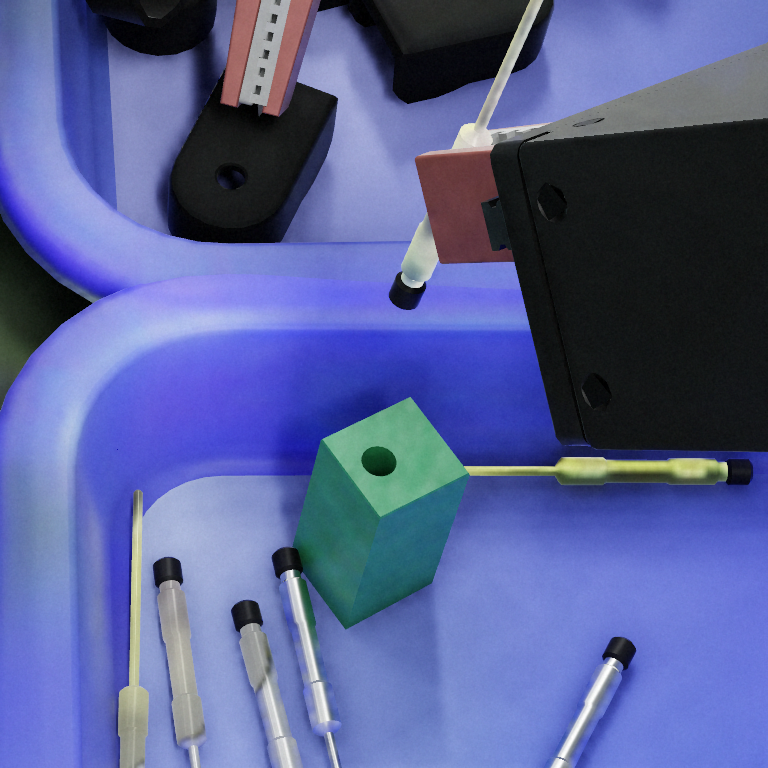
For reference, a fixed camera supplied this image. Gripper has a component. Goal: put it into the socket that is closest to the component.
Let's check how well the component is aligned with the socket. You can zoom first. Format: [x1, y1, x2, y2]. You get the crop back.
[180, 220, 600, 640]
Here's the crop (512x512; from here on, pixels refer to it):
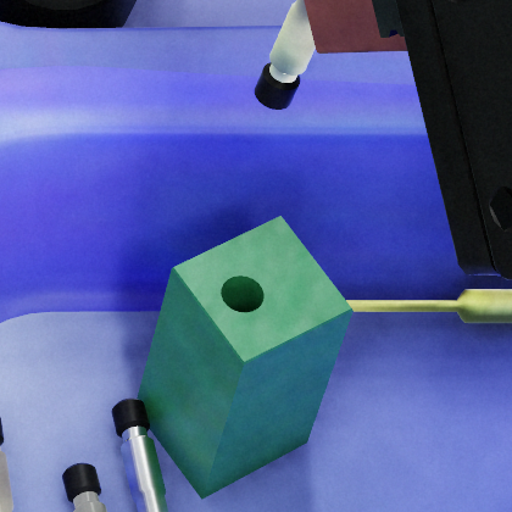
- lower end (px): (271, 98)
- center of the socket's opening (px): (242, 294)
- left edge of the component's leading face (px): (253, 91)
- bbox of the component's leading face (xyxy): [252, 84, 290, 112]
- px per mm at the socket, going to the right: 6.2
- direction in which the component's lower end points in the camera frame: [-0.30, 0.66, 0.69]
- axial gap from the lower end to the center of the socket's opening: 54.6 mm
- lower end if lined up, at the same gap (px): (302, 95)
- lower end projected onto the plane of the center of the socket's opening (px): (214, 296)
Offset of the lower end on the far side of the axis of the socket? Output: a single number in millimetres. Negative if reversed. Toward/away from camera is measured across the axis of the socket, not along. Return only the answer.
-2.1
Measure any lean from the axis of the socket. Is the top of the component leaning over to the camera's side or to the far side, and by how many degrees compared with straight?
To the far side, 10 degrees.
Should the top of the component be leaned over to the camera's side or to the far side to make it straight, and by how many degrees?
To the camera's side, 10 degrees.
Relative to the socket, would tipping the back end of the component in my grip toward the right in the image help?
No
